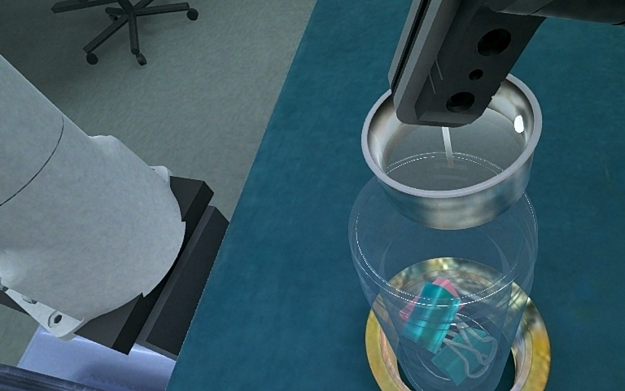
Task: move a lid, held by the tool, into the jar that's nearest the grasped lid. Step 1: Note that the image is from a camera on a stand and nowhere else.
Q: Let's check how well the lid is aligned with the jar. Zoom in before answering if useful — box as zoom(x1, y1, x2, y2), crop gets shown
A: zoom(270, 0, 610, 340)
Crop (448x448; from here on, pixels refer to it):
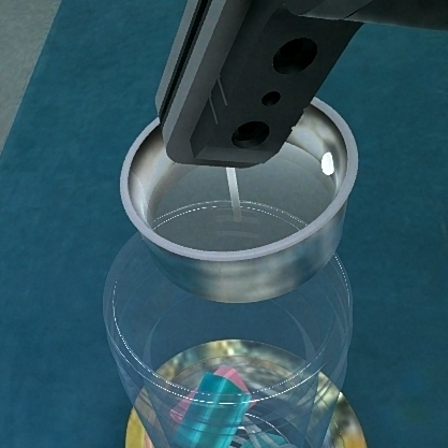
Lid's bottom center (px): (238, 220)
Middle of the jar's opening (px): (218, 290)
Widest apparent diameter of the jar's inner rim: 222 px
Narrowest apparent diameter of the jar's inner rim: 183 px
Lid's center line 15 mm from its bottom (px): (232, 182)
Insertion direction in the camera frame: [0.28, 0.55, 0.79]
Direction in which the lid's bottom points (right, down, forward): [0.35, 0.54, 0.77]
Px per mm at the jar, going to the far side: 3.4
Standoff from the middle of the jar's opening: 10 mm
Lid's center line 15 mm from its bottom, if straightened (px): (236, 181)
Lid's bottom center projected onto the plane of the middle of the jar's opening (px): (239, 243)
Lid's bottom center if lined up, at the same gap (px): (216, 269)
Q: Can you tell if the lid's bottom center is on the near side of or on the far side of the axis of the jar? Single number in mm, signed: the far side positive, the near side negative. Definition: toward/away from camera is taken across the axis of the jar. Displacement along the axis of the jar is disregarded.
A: 14
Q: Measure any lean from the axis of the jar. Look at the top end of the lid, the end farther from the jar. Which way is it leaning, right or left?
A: Left
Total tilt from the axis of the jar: 3.8°
